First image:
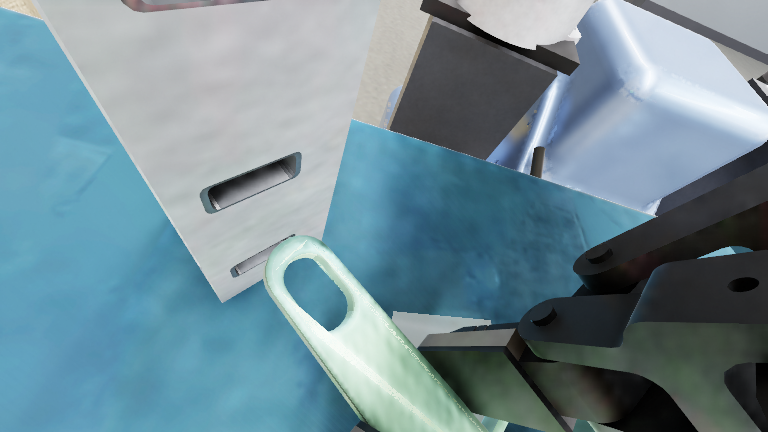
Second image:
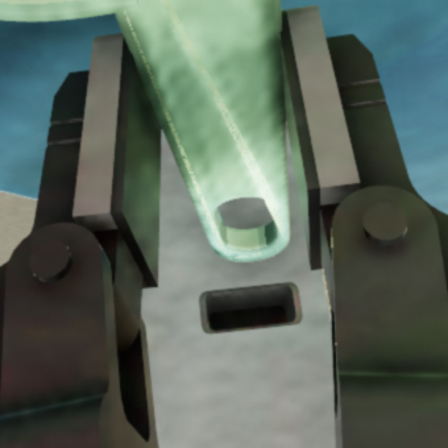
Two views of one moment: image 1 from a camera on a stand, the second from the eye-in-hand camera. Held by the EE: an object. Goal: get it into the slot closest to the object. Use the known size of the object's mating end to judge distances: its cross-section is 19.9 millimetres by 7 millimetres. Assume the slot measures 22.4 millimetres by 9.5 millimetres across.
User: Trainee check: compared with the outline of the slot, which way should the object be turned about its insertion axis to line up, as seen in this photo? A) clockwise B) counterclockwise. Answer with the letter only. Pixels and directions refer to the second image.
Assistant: B
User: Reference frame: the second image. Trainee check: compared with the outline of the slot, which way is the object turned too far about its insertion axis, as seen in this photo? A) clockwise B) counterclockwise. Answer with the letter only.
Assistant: A
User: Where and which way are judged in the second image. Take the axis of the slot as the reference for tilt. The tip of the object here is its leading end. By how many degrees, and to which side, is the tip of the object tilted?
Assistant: 5.9° to the right
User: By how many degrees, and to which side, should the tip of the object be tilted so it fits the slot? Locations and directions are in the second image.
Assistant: 5.9° to the left
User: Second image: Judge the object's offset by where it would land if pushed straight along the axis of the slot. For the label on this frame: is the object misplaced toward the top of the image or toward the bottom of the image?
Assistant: Top
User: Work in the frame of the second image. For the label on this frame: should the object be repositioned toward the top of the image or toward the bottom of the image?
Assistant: Bottom
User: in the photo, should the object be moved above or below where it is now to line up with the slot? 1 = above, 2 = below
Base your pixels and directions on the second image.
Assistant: 2
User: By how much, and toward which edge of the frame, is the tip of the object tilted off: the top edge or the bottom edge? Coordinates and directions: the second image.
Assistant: 12.8° toward the bottom edge
